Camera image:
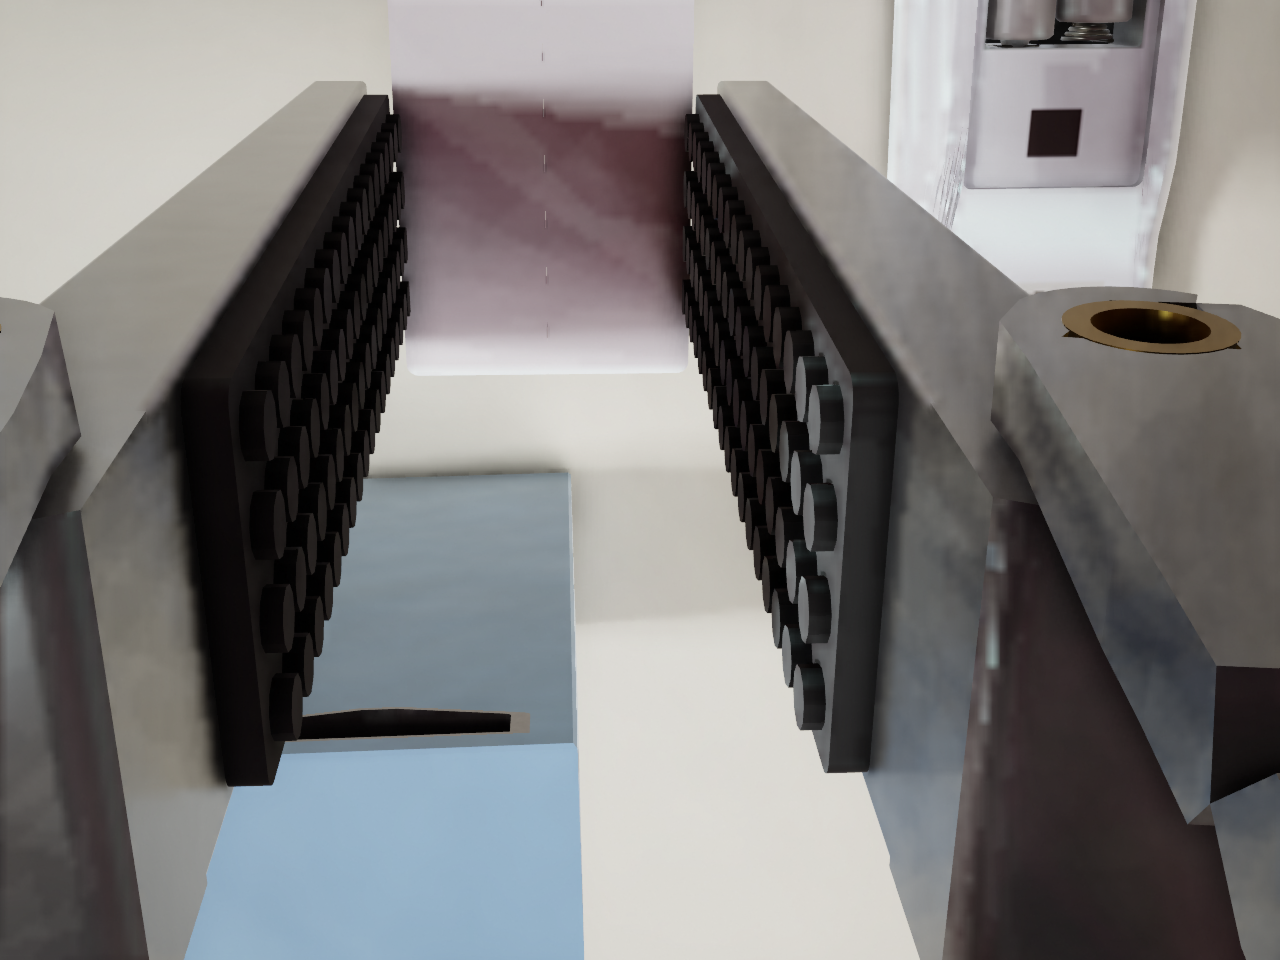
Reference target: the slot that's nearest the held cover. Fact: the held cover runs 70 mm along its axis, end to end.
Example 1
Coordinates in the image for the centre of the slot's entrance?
(375, 722)

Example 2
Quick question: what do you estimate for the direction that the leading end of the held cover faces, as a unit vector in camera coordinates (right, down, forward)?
[0.00, 0.95, 0.33]

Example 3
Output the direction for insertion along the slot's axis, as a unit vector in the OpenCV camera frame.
[0.02, 0.95, 0.31]

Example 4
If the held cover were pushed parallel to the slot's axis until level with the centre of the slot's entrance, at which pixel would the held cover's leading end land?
(562, 756)

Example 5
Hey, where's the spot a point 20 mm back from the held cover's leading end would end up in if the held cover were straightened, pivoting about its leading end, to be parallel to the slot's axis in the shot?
(540, 148)

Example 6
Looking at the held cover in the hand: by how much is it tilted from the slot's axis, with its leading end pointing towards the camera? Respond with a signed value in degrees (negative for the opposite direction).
-1

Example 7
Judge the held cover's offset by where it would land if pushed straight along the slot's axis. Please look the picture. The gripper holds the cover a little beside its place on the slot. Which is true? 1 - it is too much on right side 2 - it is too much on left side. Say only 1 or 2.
1

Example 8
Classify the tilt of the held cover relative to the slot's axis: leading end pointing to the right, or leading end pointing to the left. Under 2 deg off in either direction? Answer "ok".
ok

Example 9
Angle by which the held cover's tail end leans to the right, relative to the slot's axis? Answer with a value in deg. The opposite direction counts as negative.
1

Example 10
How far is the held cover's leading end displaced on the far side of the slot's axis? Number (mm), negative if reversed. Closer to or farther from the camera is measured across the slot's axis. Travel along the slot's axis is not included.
-10.4

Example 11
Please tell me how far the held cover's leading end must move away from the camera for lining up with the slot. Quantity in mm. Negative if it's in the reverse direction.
10.4

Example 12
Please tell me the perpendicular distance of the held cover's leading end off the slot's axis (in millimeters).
21.3
